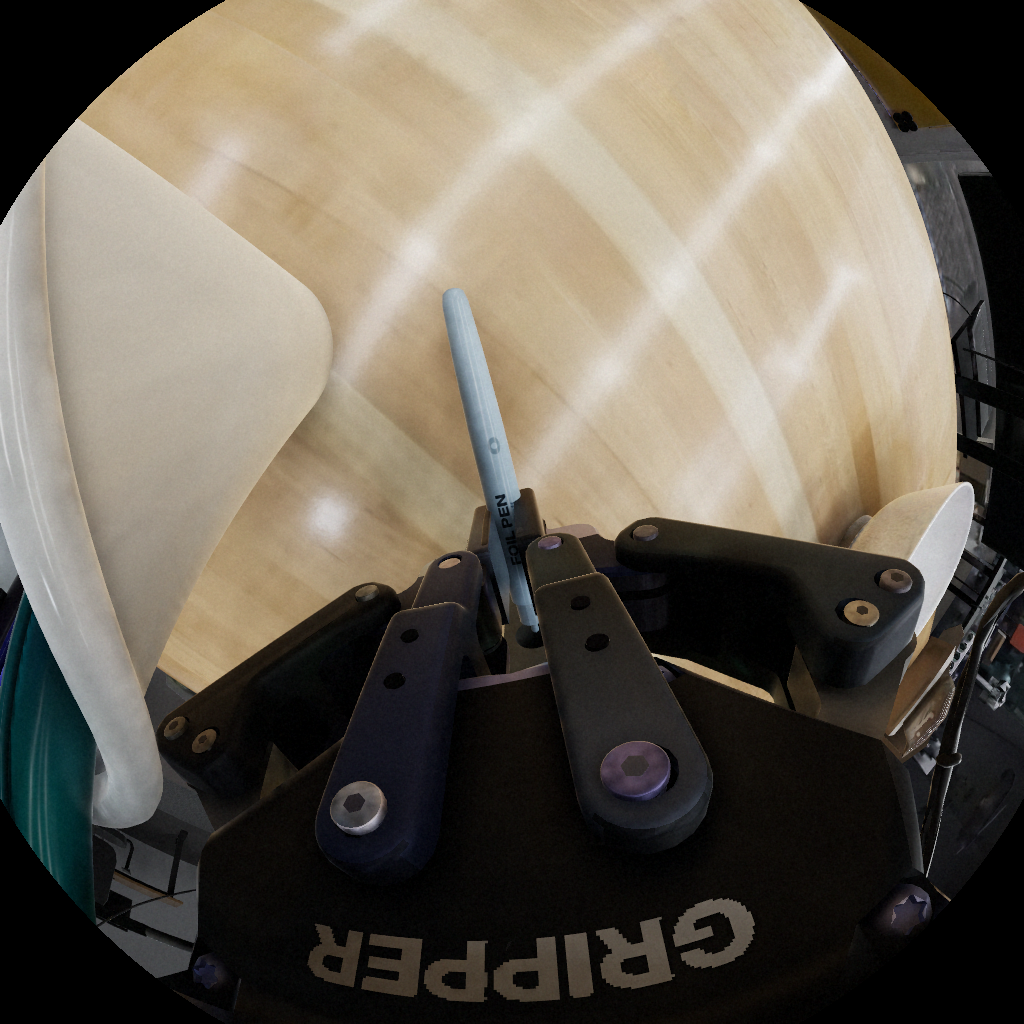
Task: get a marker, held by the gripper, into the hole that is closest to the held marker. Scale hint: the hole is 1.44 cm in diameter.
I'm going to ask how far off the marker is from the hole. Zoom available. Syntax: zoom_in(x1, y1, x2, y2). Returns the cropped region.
zoom_in(480, 570, 630, 720)
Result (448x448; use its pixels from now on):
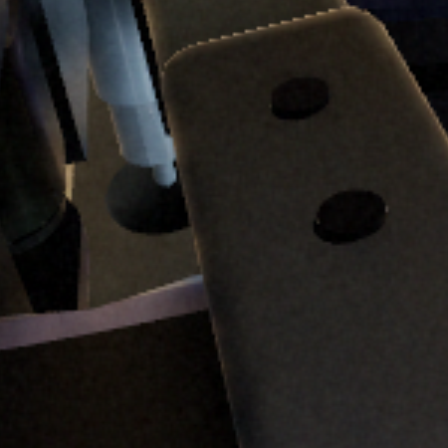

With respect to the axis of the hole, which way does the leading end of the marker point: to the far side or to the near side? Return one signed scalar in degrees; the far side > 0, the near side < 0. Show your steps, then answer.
Leading end at [167, 184]
20 mm back along its center line: [130, 38]
If it were straight, that would be at [131, 54]
The difference has a component of 16.6 px to the far side
At about 5.75 px/mm, that's 16.6 / 5.75 = 2.9 mm
Its rear end leans asin(2.9 / 20) = 8° that way, so its leading end points to the near side
So: -8

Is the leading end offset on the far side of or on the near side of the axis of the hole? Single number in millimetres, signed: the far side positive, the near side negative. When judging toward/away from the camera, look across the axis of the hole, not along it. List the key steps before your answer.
Leading end at [167, 184], hole at [164, 189]
Gap along the axis ≈ 4.4 mm
Pushed straight in, it lands at [174, 209]
Its miss has a component of 21.2 px to the near side
Scale that way ≈ 5.91 px/mm
Offset = 21.2 / 5.91 = 3.6 mm
So: -3.6
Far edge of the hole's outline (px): [153, 150]
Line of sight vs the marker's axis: 54°
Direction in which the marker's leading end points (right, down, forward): [0.22, 0.92, 0.33]
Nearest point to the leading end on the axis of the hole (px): [157, 164]
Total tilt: 8°
